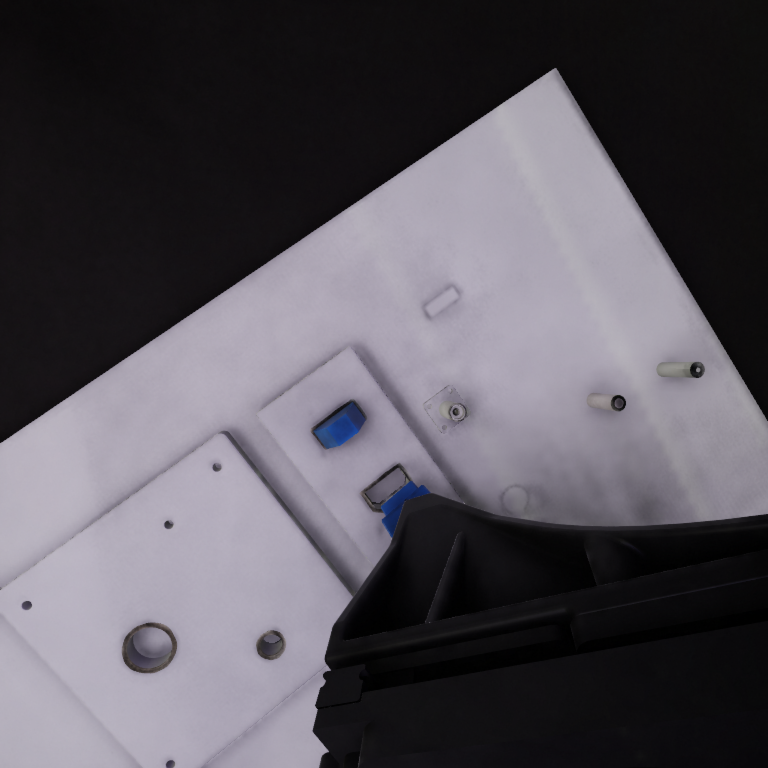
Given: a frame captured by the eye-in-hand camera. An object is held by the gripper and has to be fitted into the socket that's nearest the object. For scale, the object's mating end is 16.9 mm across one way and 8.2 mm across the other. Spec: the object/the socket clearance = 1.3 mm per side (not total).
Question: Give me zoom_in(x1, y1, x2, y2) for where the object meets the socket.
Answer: zoom_in(340, 440, 440, 540)
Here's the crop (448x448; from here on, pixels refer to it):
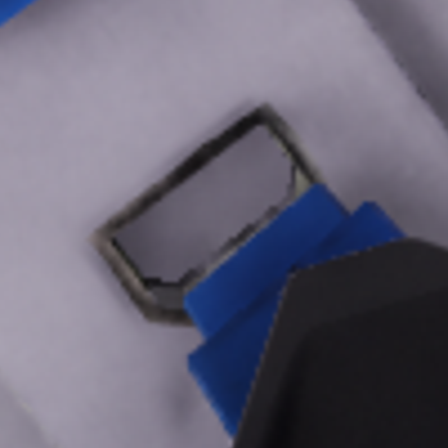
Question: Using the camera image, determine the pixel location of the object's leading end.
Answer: (274, 268)
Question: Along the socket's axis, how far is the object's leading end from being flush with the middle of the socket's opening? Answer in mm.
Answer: 17.7 mm
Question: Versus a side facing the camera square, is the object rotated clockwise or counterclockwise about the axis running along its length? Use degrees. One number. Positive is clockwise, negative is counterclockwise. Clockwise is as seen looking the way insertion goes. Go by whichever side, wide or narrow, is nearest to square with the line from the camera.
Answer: -4
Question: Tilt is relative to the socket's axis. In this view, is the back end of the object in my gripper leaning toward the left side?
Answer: No
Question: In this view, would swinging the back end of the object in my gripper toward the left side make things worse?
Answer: No
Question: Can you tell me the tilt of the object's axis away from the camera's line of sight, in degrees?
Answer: 33 deg
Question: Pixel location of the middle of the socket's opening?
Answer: (219, 224)
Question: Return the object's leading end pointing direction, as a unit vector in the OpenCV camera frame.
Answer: [-0.30, -0.22, 0.93]
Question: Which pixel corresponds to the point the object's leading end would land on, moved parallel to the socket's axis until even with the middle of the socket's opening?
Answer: (238, 219)
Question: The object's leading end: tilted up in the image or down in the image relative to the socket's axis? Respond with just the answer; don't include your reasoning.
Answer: up
